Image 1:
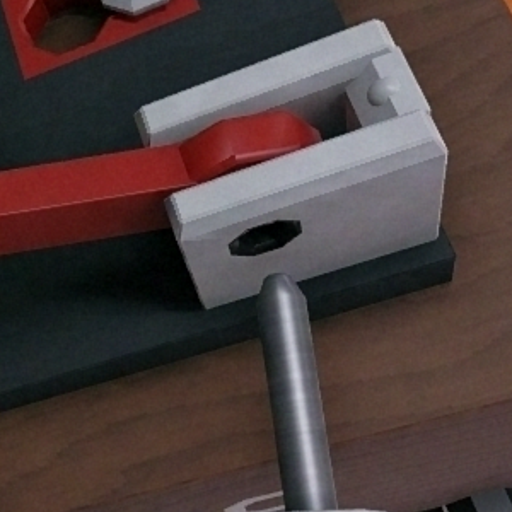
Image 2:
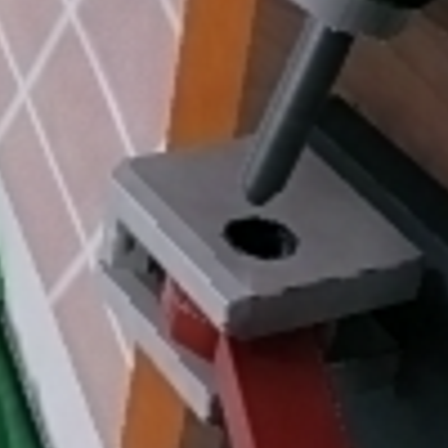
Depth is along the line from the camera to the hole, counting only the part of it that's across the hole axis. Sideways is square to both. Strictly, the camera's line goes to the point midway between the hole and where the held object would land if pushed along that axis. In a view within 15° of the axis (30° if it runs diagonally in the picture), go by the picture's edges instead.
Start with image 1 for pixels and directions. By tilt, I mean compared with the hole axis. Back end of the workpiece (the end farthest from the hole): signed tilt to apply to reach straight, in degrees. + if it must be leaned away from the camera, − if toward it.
-6.0°
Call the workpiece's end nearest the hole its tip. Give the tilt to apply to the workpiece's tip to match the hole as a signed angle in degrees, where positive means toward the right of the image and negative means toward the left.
-11.4°
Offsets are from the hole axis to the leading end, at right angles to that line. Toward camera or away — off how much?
2.3 mm toward the camera.
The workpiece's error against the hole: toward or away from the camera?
Toward
